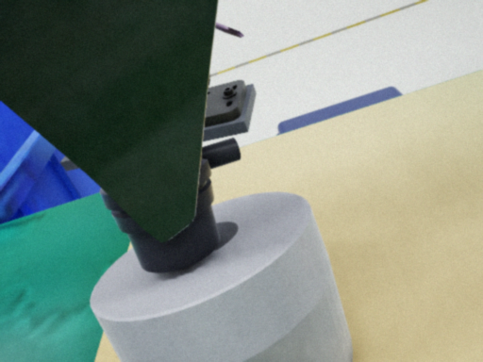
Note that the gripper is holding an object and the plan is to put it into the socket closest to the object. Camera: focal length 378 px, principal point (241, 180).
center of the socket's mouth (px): (200, 241)
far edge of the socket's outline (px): (194, 230)
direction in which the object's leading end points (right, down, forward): [0.25, 0.92, 0.30]
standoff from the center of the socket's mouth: 3.5 mm
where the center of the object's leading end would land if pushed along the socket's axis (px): (184, 258)
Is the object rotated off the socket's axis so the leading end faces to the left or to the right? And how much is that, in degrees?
left, 6°
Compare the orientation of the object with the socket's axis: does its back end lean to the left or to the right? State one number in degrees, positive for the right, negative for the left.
6
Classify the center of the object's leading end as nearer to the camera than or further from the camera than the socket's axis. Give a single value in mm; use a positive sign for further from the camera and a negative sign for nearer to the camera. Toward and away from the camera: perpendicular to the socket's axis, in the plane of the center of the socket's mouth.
-8.1
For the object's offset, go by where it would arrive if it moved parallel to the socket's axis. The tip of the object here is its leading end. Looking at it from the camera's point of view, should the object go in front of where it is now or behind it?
behind
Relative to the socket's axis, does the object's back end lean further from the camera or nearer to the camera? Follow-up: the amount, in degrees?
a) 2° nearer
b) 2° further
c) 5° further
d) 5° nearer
d
